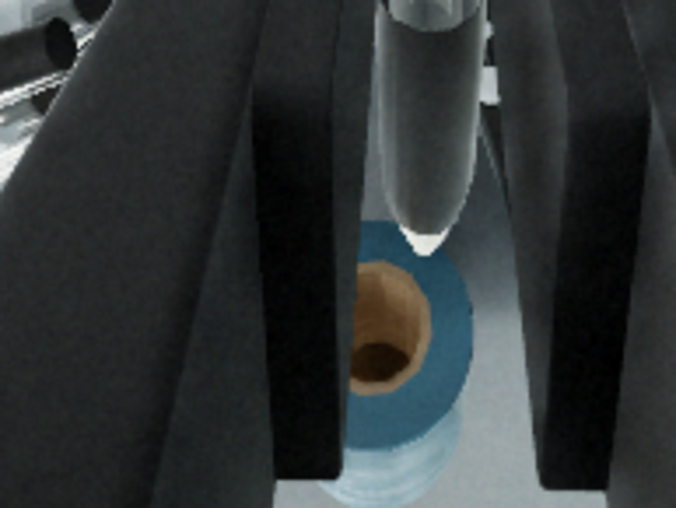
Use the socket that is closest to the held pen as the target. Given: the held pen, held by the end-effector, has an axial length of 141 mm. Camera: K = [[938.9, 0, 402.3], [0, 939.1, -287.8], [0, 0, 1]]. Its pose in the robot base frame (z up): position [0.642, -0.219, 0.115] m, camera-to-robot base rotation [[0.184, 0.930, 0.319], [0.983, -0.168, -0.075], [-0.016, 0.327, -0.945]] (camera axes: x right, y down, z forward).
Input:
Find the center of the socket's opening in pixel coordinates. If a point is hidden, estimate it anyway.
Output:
(372, 325)
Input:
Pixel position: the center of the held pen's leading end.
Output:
(424, 246)
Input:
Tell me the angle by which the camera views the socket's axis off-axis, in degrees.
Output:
16
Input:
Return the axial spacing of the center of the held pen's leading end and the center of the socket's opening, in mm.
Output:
2
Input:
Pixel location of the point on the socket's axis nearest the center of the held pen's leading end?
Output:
(372, 320)
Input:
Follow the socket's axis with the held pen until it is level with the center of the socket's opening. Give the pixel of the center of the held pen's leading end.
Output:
(424, 251)
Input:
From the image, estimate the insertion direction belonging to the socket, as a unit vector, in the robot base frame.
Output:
[0.91, -0.17, -0.37]
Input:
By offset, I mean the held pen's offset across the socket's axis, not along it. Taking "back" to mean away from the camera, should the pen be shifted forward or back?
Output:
forward
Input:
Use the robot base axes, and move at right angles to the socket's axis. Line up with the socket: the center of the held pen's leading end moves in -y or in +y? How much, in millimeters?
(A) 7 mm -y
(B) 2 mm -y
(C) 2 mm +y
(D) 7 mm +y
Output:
A
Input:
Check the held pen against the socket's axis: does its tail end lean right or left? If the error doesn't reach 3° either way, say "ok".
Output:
ok
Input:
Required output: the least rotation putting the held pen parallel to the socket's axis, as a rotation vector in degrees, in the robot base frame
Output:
[0, 2, 0]
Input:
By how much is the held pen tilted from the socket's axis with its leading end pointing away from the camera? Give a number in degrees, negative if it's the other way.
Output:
-2
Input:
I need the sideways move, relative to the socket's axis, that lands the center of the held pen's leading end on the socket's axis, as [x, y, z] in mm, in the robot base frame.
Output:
[1.9, -7.0, 8.0]
